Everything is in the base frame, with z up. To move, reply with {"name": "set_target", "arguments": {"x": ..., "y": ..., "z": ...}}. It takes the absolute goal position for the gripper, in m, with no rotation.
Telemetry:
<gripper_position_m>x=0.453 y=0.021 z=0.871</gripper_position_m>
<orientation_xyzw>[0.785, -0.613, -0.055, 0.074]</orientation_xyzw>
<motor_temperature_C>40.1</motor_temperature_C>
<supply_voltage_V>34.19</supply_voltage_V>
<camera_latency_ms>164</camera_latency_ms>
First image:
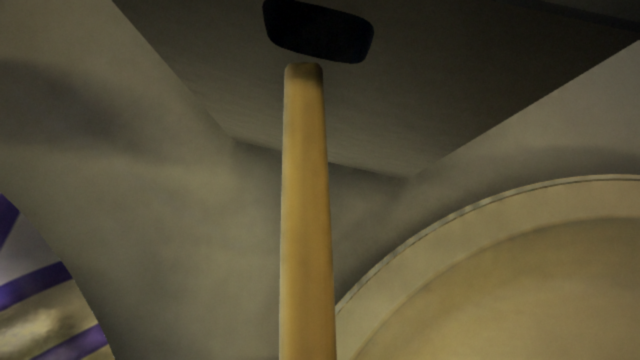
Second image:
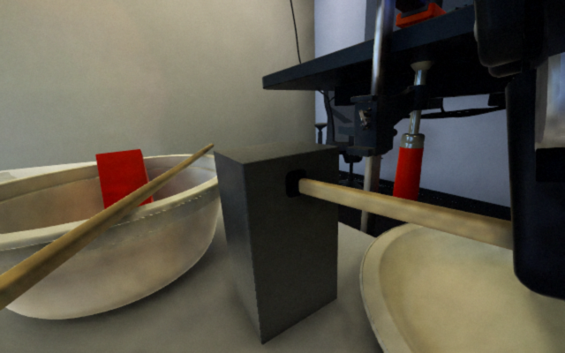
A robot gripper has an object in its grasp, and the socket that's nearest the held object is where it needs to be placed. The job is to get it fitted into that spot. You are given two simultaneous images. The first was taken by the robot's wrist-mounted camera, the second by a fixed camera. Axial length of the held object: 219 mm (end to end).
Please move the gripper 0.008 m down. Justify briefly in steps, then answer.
Now at x=0.453 y=0.021 z=0.871
Move by x=0.000 y=0.000 z=-0.008
x: 0.453 + 0.000 = 0.453
y: 0.021 + 0.000 = 0.021
z: 0.871 - 0.008 = 0.863
So: {"name": "set_target", "arguments": {"x": 0.453, "y": 0.021, "z": 0.863}}
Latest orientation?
[0.785, -0.613, -0.055, 0.074]
